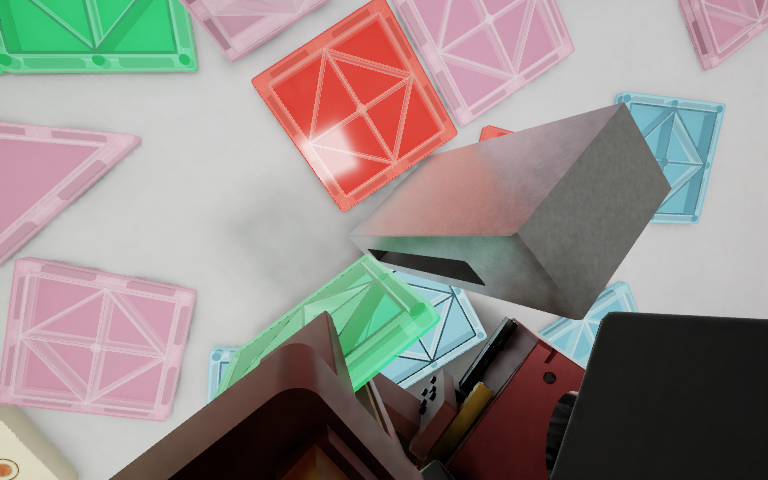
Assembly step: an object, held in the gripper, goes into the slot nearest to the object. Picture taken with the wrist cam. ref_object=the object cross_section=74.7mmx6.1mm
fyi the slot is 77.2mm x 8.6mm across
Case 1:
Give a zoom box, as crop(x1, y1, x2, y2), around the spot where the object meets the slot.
crop(280, 170, 520, 410)
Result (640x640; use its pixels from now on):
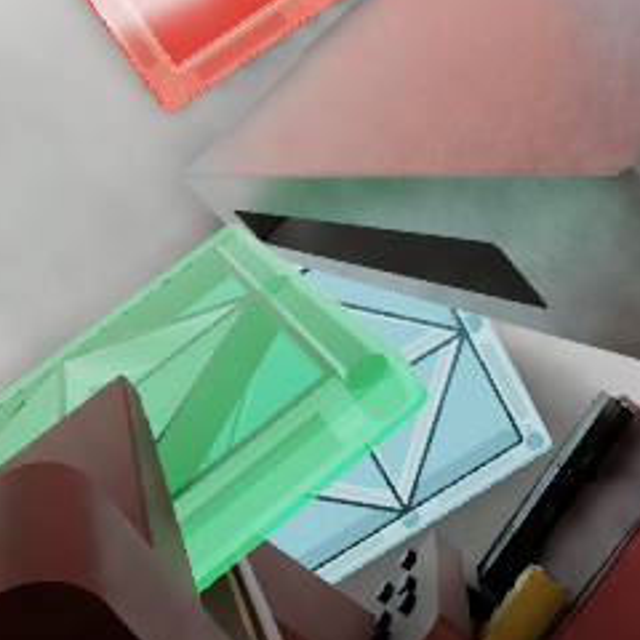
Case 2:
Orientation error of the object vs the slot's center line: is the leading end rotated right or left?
right
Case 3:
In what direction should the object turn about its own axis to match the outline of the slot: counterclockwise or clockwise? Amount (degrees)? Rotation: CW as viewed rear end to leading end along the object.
counterclockwise, 2°
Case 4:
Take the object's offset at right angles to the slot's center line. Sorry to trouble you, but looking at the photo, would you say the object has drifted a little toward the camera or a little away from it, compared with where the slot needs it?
away
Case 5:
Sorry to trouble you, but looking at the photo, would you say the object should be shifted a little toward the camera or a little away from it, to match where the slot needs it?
toward
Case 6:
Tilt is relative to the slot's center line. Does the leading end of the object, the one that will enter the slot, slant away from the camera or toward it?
toward
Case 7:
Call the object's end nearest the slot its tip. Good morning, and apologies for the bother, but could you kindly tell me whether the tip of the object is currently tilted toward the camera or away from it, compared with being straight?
Toward
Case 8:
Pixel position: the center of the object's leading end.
(303, 281)
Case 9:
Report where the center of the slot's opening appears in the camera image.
(338, 243)
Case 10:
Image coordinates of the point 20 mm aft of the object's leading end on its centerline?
(184, 373)
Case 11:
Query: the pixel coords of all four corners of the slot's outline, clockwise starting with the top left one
(230, 209), (495, 242), (552, 310), (262, 243)
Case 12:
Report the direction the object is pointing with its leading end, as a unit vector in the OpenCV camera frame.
[0.79, -0.59, 0.14]
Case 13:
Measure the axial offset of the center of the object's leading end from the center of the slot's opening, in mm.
5.8 mm
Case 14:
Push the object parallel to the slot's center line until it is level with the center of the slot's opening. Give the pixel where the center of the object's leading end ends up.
(331, 251)
